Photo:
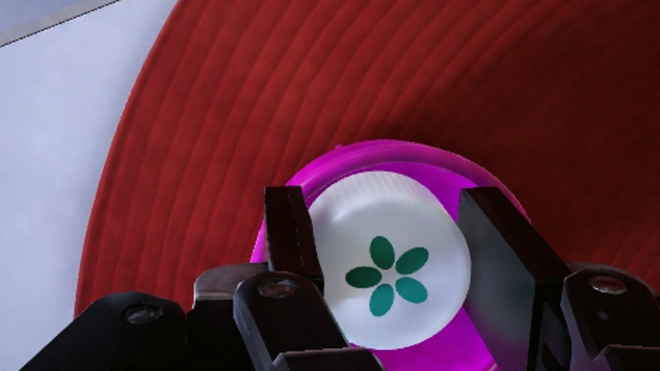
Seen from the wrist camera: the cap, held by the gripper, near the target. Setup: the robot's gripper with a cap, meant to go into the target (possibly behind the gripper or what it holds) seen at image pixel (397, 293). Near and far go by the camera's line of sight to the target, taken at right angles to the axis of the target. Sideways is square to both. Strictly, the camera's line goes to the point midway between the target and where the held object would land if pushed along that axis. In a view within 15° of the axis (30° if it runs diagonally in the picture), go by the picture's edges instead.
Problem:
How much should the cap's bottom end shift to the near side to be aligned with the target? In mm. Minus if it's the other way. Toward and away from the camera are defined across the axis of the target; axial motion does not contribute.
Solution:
-12.5
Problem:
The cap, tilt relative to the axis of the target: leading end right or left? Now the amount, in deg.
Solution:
1° right
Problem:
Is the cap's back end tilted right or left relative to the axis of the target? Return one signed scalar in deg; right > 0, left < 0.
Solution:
-1
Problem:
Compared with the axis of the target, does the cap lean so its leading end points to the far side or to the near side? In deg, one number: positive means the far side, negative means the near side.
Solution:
-1
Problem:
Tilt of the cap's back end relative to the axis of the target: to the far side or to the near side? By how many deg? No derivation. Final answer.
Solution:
1° to the far side
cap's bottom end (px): [373, 242]
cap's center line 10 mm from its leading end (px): [383, 263]
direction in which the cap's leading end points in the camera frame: [-0.02, -0.23, 0.97]
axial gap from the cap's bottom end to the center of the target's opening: 1.8 mm
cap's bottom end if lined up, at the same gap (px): [399, 296]
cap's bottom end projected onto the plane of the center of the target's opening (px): [371, 239]
